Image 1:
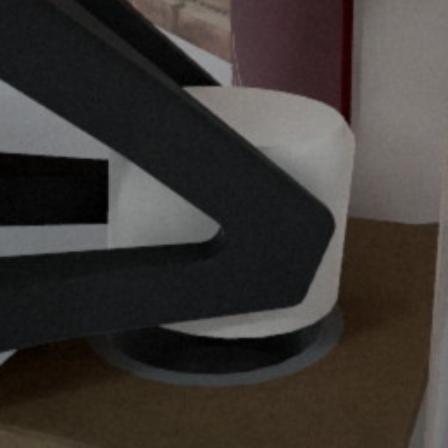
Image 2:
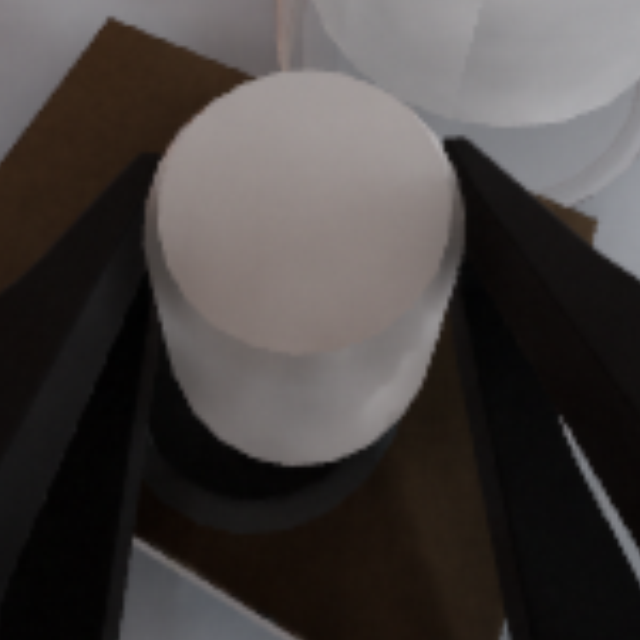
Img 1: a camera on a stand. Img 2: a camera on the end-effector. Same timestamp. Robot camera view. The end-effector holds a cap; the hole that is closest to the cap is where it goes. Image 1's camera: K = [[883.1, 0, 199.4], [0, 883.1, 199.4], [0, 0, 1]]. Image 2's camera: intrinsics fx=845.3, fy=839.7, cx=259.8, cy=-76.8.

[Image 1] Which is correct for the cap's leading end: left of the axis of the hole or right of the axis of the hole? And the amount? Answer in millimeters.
Right, 1.9 mm

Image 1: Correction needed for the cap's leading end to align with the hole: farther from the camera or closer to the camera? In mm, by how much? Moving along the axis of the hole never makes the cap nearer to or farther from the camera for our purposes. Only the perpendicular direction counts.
Farther, 5.5 mm

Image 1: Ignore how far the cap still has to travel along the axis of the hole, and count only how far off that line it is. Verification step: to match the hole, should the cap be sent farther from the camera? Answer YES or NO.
YES
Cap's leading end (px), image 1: (222, 281)
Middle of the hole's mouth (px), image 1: (212, 316)
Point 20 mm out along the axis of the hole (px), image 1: (207, 211)
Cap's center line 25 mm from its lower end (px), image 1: (228, 137)
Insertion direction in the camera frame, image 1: [0.04, 0.92, 0.38]
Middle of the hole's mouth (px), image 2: (260, 338)
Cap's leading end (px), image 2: (300, 304)
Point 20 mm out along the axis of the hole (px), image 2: (256, 289)
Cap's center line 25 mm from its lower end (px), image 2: (303, 215)
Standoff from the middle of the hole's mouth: 9.6 mm
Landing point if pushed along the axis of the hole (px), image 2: (299, 326)
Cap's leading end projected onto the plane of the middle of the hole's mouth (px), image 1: (223, 332)

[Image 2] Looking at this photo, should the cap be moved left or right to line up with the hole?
It should be moved left.

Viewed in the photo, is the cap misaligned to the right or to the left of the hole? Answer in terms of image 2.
Right

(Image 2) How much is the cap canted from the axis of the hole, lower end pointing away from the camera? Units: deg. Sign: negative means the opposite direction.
-4

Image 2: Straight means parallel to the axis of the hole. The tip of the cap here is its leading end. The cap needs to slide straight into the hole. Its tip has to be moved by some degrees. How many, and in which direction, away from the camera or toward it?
4 degrees, away from the camera.

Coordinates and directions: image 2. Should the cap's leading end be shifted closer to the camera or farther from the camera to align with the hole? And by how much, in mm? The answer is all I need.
Closer, 1.6 mm
